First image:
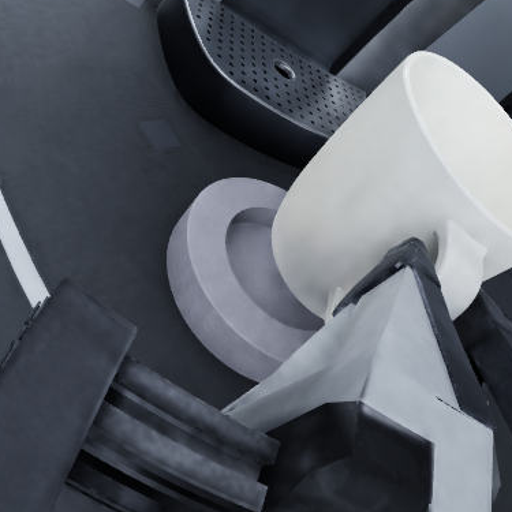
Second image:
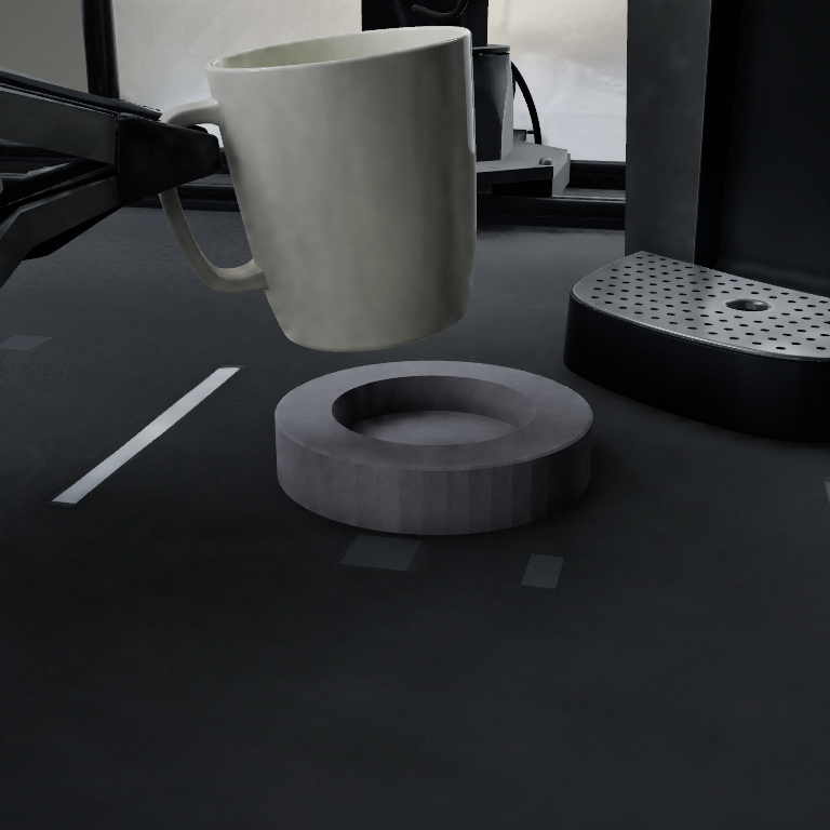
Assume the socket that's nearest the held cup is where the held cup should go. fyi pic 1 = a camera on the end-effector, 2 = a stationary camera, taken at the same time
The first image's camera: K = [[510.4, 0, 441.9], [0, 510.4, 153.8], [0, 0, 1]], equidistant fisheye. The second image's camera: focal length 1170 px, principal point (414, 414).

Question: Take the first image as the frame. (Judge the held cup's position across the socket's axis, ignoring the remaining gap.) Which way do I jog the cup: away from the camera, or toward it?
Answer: away

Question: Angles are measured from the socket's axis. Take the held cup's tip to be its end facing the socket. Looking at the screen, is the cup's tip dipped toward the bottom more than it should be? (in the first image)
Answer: No

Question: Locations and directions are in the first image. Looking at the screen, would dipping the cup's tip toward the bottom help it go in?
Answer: Yes

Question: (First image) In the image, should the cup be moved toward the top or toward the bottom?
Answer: Top

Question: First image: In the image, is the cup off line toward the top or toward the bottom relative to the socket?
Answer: Toward the bottom

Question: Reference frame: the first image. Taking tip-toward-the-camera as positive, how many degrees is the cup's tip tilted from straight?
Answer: -7 degrees
